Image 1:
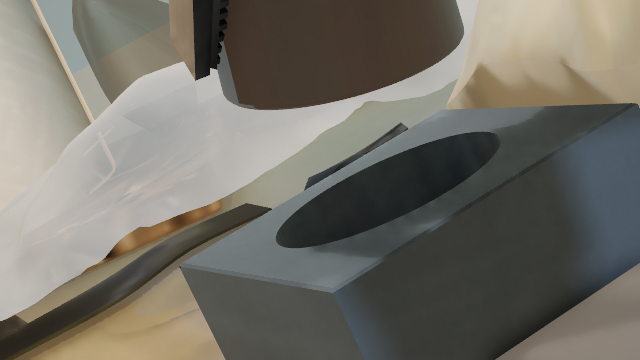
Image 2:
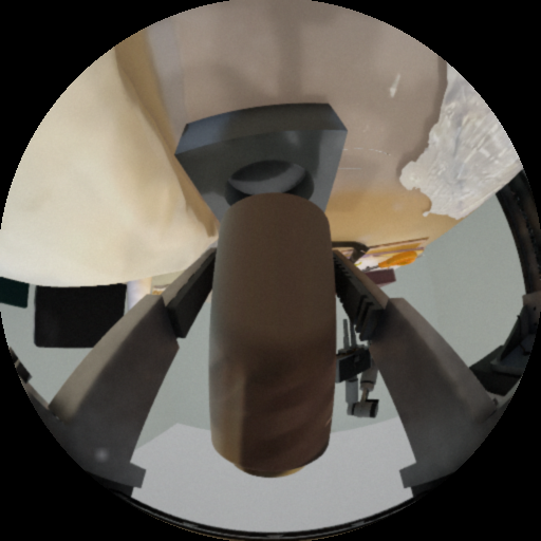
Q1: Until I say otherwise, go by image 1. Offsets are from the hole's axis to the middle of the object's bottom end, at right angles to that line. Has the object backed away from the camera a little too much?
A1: No

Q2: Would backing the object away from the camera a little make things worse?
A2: No

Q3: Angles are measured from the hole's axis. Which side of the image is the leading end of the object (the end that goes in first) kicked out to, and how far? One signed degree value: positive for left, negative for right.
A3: 9°

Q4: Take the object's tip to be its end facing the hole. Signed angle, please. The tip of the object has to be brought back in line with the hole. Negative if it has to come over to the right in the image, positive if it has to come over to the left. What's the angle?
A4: -9°

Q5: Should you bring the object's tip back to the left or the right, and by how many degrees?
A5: The right, 9°

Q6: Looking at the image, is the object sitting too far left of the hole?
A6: No

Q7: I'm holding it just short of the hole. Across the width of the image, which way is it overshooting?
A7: To the right.

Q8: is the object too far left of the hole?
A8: no

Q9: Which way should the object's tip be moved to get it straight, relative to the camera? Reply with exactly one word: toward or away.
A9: toward

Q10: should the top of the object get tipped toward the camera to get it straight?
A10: no

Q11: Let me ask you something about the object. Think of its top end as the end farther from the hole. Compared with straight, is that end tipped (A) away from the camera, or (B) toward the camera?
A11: B
